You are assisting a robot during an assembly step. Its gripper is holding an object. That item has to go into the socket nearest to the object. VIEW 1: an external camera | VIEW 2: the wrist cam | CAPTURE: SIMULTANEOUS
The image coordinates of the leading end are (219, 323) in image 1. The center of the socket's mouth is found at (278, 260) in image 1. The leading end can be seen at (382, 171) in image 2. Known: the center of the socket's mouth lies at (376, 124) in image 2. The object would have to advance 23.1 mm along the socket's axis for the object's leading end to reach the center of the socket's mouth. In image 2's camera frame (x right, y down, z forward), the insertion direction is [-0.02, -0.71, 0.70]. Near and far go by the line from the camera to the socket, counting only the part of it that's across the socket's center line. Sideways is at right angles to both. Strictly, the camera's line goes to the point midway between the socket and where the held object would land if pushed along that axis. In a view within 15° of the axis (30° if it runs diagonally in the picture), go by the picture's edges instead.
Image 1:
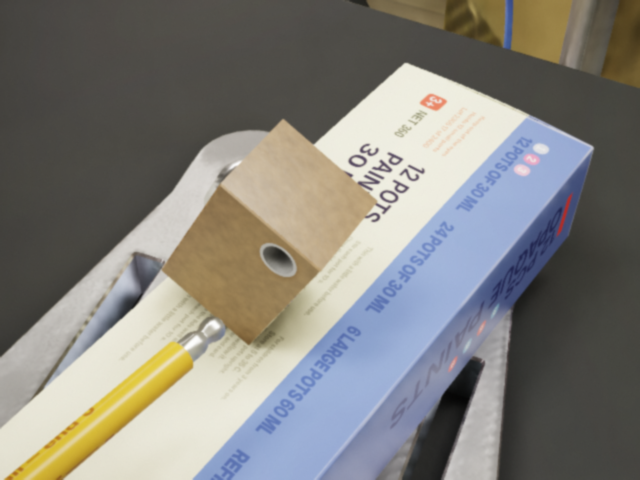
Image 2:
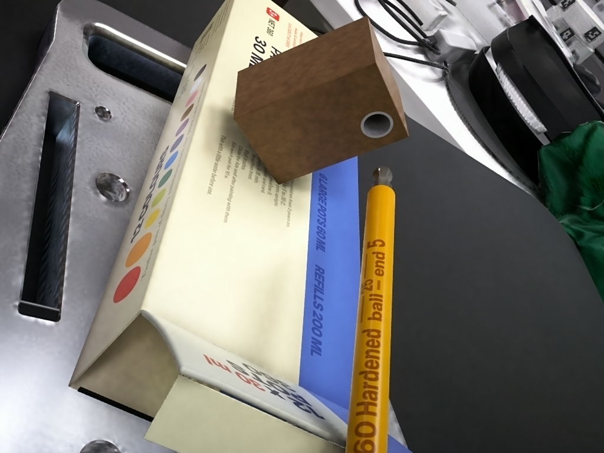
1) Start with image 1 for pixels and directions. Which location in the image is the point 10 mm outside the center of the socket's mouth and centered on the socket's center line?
(254, 287)
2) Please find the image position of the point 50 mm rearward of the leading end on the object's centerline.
(44, 470)
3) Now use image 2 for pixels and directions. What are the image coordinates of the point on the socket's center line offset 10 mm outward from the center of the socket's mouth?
(380, 144)
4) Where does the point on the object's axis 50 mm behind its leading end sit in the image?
(374, 294)
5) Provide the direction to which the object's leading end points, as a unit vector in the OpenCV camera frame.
[0.13, -0.64, 0.76]
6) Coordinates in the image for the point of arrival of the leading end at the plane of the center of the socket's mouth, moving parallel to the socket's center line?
(375, 123)
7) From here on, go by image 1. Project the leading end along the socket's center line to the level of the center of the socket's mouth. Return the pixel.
(275, 258)
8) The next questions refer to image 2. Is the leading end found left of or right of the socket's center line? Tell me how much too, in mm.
left, 0.5 mm
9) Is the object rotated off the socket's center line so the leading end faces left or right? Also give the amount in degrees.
right, 7.2°
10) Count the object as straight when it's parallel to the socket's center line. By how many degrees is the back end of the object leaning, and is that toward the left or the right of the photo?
7.2°, toward the left.
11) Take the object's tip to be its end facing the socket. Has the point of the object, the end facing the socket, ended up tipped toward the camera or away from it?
Away from it
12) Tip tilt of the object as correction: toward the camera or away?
As correction, the tip should be tilted 7.0° toward the camera.
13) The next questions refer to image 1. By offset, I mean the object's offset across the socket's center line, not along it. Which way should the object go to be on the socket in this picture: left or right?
right
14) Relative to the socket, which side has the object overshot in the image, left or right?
Left
